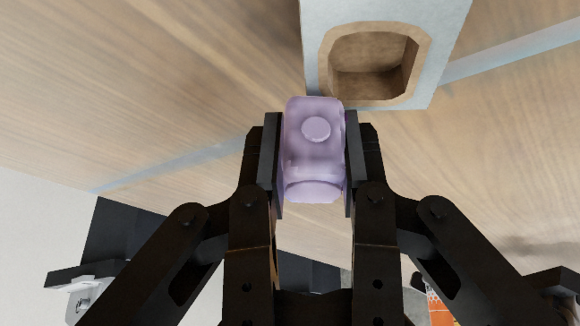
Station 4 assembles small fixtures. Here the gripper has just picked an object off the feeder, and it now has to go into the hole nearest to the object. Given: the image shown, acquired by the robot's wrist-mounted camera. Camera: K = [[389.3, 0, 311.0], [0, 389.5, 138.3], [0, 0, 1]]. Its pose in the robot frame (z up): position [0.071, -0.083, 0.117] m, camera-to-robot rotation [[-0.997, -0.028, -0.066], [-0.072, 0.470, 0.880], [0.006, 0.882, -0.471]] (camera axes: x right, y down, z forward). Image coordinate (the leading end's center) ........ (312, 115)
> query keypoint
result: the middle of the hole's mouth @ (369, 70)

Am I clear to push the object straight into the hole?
Not yet. Move the object 23 mm to the right and 22 mm toward the viewer. Then push it straight in.
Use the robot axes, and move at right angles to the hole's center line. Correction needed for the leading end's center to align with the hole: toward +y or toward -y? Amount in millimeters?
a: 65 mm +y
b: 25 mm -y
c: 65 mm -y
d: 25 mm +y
b
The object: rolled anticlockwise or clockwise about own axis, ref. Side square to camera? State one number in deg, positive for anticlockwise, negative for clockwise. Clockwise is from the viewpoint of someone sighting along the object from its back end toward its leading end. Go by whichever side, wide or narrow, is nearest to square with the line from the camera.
-4
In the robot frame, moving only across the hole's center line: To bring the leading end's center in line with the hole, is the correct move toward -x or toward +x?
-x
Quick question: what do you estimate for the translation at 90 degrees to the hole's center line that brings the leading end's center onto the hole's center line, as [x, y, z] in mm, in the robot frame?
[-18.8, -25.2, 0.0]
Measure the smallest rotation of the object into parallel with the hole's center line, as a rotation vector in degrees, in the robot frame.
[-2, 0, 0]
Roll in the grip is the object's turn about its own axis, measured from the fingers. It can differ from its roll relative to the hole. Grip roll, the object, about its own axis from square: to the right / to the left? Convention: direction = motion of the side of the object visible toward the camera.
right
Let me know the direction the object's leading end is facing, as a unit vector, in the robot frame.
[0.00, 0.03, -1.00]
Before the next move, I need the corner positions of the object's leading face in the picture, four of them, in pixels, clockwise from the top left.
(288, 92), (341, 93), (332, 134), (287, 133)
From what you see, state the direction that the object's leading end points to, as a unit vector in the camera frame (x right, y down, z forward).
[-0.01, -0.87, 0.50]
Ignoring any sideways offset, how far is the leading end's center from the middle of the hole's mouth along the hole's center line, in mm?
4 mm
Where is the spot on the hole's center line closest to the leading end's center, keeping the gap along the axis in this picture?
(370, 79)
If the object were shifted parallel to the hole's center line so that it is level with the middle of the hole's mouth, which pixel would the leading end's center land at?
(312, 106)
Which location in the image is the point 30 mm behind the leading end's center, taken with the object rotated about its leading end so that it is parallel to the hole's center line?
(312, 184)
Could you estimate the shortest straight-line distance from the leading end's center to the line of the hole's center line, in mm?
31 mm
